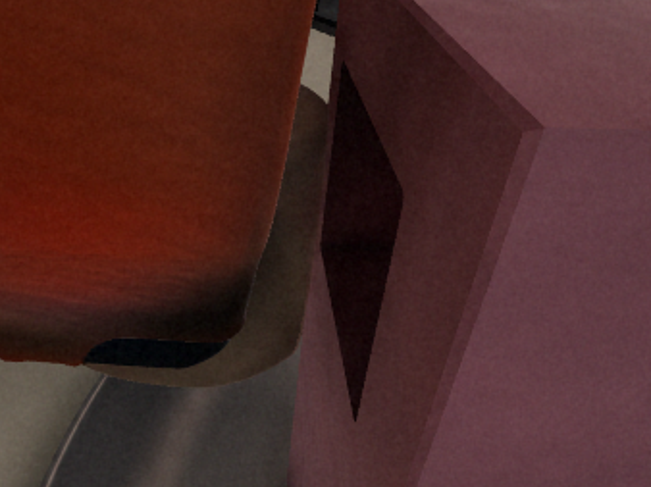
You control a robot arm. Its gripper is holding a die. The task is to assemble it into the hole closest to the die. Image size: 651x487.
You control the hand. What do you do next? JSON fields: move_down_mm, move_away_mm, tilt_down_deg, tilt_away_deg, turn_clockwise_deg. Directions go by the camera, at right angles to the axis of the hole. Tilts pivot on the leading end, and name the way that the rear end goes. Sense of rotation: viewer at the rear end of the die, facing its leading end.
{"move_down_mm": 0.3, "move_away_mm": -0.1, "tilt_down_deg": 7, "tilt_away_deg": -6, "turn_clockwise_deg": 1}
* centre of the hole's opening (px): [348, 228]
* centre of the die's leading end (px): [313, 226]
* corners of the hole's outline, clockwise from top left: [342, 57], [405, 194], [355, 426], [319, 246]
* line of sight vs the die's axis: 88°
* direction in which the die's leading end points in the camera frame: [0.99, 0.13, 0.03]
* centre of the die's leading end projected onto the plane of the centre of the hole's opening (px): [348, 226]
